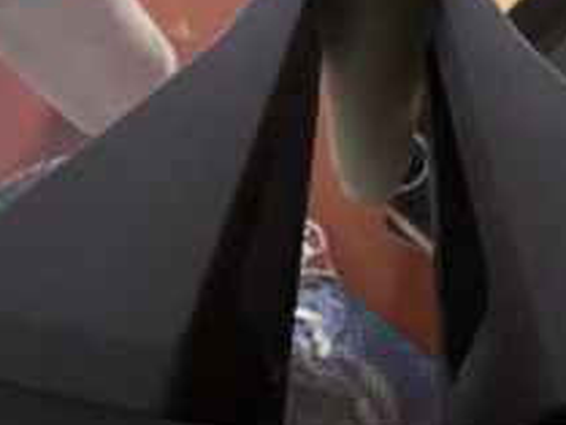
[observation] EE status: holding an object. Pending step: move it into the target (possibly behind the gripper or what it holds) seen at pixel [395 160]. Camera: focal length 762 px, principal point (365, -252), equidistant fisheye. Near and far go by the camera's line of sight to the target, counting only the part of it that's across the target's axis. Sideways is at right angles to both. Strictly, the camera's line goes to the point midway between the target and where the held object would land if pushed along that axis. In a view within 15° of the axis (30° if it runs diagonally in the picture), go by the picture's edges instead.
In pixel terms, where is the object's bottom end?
(371, 180)

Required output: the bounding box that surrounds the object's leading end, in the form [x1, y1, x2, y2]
[341, 154, 400, 207]

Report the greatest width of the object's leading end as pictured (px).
59

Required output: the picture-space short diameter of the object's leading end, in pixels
52

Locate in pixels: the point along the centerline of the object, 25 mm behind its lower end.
(371, 143)

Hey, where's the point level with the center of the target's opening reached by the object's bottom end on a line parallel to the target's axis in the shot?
(376, 189)

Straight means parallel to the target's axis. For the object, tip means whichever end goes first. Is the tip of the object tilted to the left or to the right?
The tip is tilted to the left.

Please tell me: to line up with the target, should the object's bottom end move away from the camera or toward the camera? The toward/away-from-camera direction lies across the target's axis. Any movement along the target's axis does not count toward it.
away

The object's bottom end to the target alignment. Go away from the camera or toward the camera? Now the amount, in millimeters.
5.2 mm away

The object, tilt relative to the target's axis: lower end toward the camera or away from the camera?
away

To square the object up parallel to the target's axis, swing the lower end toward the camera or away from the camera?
toward

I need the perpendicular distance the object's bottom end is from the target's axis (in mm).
9.0
